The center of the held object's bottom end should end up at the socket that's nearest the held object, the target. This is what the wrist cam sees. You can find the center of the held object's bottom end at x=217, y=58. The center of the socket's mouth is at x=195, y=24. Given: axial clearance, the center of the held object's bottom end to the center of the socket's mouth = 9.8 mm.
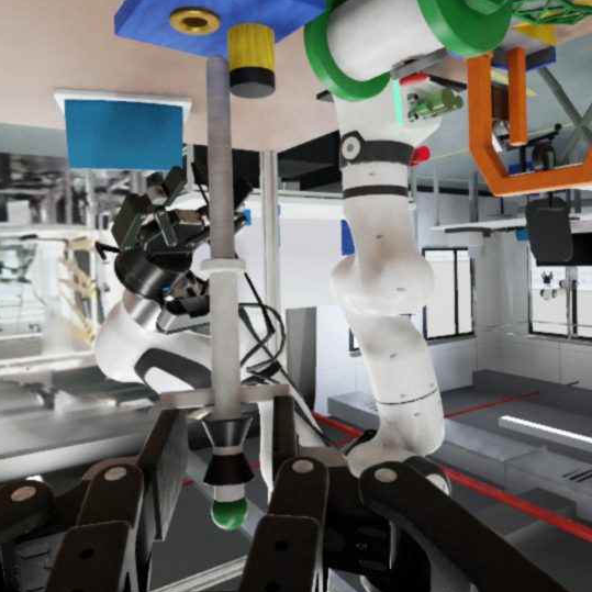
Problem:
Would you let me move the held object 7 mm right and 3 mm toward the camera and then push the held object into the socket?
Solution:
No. That move goes the wrong way. Swing the held object's tail end 10 degrees away from the camera, pivoting on its leading end. Move the held object 7 mm left and 3 mm toward the camera. Then slide it straight in.

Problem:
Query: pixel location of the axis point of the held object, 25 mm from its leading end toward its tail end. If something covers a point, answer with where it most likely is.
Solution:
x=219, y=125

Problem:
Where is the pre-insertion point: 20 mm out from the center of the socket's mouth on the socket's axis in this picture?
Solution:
x=196, y=83

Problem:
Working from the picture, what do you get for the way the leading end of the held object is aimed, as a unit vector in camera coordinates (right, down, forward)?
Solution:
[-0.05, -0.98, 0.17]

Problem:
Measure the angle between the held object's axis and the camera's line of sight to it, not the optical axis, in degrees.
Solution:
58

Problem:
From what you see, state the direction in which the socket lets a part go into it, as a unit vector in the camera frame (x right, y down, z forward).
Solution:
[-0.02, -1.00, 0.00]

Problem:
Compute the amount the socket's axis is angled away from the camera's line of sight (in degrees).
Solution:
65

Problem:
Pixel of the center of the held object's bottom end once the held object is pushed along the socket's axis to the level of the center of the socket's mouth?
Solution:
x=216, y=30
